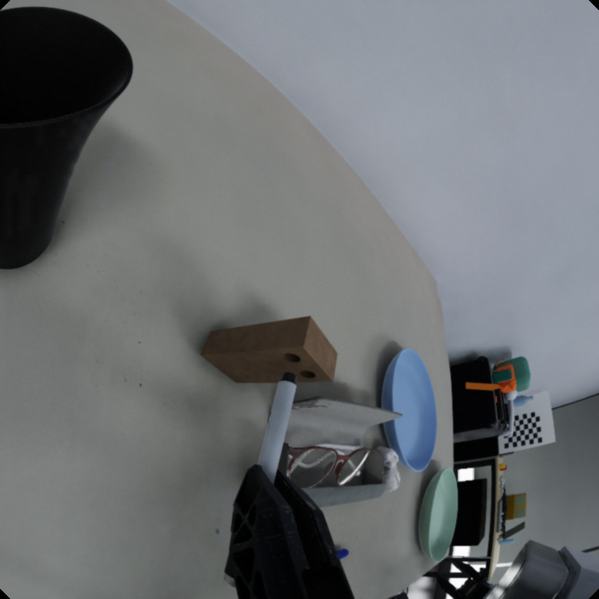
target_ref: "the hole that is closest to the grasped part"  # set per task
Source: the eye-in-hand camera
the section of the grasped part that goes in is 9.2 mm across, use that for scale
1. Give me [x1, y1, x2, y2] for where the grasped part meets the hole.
[230, 330, 350, 450]
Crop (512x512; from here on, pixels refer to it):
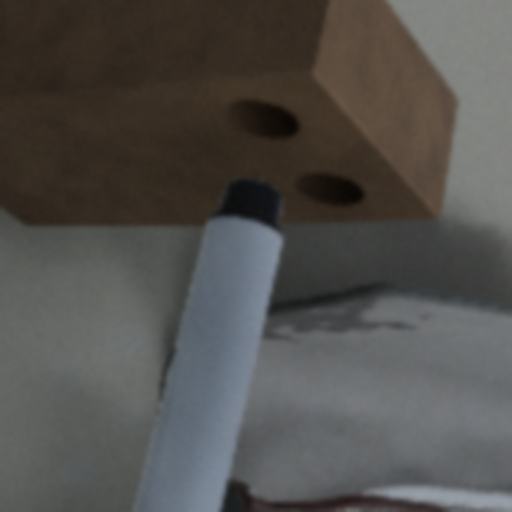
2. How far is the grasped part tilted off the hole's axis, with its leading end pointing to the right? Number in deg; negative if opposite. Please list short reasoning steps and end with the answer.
Leading end at (255, 189)
30 mm back along its center line: (198, 422)
If it were straight, that would be at (198, 421)
The difference has a component of 0.7 px to the right
At about 8.94 px/mm, that's 0.7 / 8.94 = 0.1 mm
Its tail end leans asin(0.1 / 30) = 0° that way
So: 0
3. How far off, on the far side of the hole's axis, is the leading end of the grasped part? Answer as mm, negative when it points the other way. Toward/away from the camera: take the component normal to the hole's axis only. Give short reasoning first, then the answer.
Leading end at (255, 189), hole at (261, 119)
Gap along the axis ≈ 13.0 mm
Pushed straight in, it lands at (277, 98)
Its miss has a component of 23.9 px nearer to the camera
Scale that way ≈ 3.56 px/mm
Offset = 23.9 / 3.56 = 6.7 mm
So: -6.7
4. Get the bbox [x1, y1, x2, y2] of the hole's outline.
[223, 100, 299, 138]
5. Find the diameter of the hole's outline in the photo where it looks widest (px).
77 px
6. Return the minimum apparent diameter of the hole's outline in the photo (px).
35 px
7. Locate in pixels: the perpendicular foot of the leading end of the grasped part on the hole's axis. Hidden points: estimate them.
(239, 207)
